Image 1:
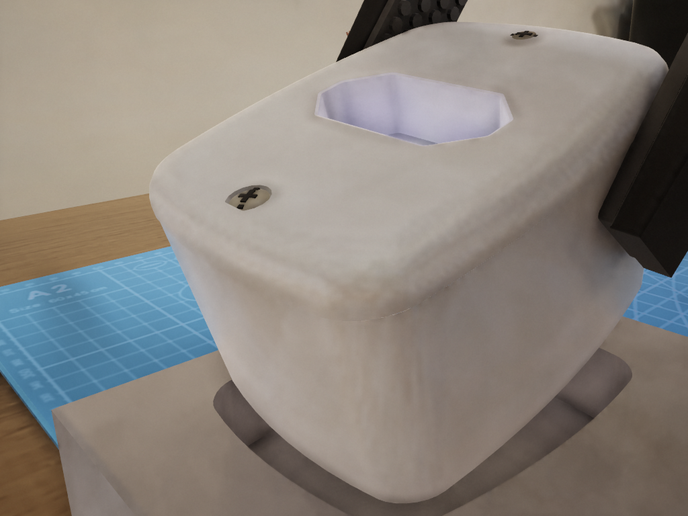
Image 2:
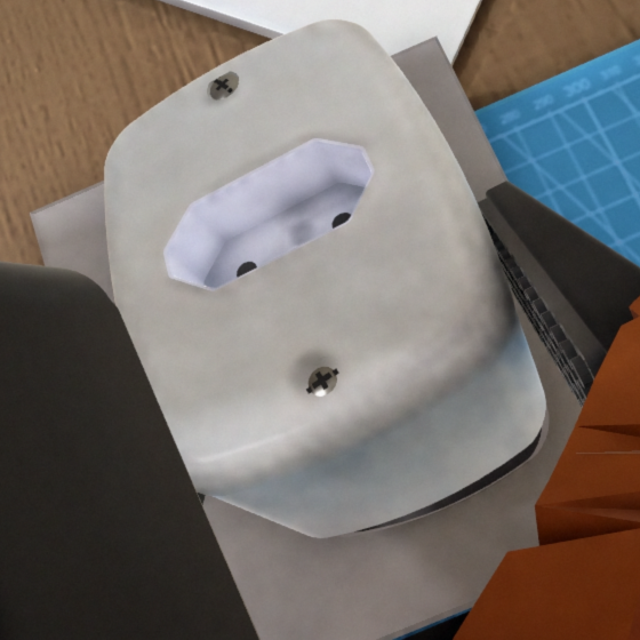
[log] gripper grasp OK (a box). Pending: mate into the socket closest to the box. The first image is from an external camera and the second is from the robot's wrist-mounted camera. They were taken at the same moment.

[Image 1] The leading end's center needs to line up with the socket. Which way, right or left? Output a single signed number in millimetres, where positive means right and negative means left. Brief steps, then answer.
Leading end at [435, 320], socket at [427, 380]
Gap along the axis ≈ 13.5 mm
Pushed straight in, it lands at [434, 379]
Its miss has a component of 6.9 px right
Scale that way ≈ 4.8 px/mm
Offset = 6.9 / 4.8 = 1.4 mm
Answer: -1.4
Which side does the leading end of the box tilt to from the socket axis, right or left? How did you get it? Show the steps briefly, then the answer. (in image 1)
Leading end at [435, 320]
30 mm back along its center line: [418, 195]
If it were straight, that would be at [439, 175]
The difference has a component of 20.2 px left
At about 5.49 px/mm, that's 20.2 / 5.49 = 3.7 mm
Its top leans asin(3.7 / 30) = 7° that way, so its leading end points right
Answer: right
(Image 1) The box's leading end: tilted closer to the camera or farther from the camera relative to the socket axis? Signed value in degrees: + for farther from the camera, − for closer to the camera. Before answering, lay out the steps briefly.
If it were straight, the box would be seen about 66° from end-on
It's seen about 48° from end-on
Its top leans 66 - 48 = 18° closer to the camera, so its leading end points farther from the camera
Answer: +18
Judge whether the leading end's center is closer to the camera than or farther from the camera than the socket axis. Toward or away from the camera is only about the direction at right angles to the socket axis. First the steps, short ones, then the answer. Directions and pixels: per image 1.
Image 1: leading end at [435, 320], socket at [427, 380]
Image 2: leading end at [363, 330], socket at [370, 334]
Let g be the gap along the axis, d the offset away from image 1's camera, and s the offset to the right in image 1
s ≈ 1.4 mm
In image 1 it looks 12.1 mm out along the axis: 0.87 g + 0.49 d = 12.1
In image 2 it looks 1.5 mm out along the axis: 0.21 g - 0.84 d - 0.51 s = 1.5
Solving: g = 13.5 mm, d = 0.7 mm
Answer: farther
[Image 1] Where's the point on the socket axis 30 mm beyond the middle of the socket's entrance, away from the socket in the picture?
[430, 244]
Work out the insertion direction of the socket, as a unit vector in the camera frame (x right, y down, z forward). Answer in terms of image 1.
[0.02, 0.94, 0.33]
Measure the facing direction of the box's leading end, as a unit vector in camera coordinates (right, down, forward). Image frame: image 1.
[0.18, 0.80, 0.58]
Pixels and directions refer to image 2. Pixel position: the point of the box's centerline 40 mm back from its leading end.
[284, 235]
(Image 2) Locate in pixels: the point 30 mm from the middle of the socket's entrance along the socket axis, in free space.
[352, 306]
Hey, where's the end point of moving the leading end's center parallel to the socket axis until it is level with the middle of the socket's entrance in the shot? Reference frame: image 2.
[370, 341]
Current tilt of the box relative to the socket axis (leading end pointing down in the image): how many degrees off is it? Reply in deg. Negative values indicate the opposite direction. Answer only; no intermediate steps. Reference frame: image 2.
+14
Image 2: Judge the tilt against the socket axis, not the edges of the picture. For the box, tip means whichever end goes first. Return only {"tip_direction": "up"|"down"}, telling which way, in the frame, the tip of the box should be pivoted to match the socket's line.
{"tip_direction": "up"}
